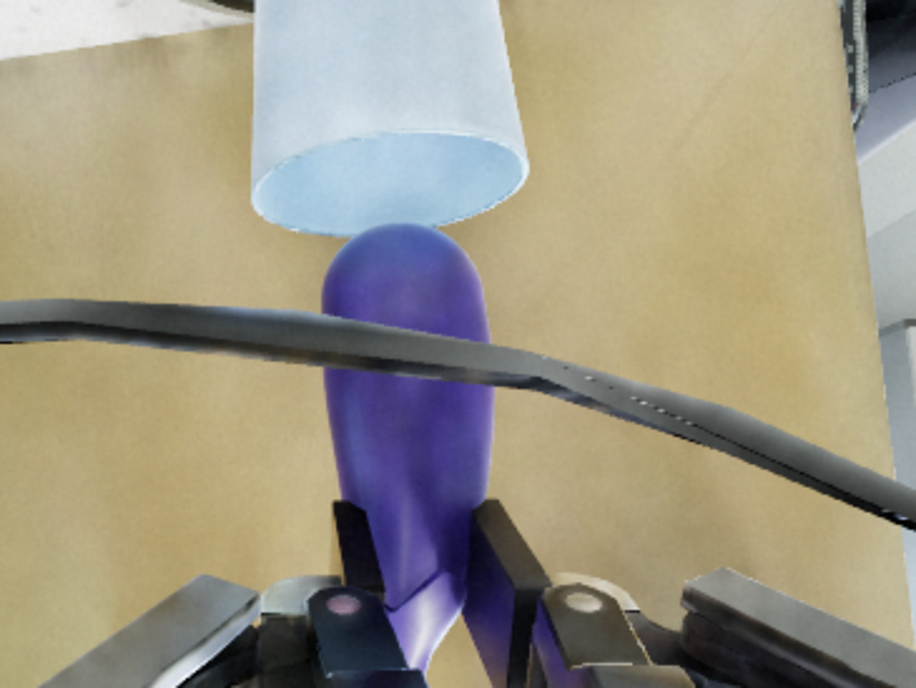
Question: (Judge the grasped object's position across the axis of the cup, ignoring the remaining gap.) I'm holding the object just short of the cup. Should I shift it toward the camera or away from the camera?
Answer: I should shift it toward the camera.
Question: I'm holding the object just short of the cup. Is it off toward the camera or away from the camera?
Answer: It's off away from the camera.
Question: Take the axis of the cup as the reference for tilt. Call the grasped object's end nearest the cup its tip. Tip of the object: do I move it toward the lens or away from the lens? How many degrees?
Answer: Away from the lens, 3°
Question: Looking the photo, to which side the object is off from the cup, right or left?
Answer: Right
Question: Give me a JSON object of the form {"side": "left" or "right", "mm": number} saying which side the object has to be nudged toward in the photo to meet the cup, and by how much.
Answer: {"side": "left", "mm": 0.7}
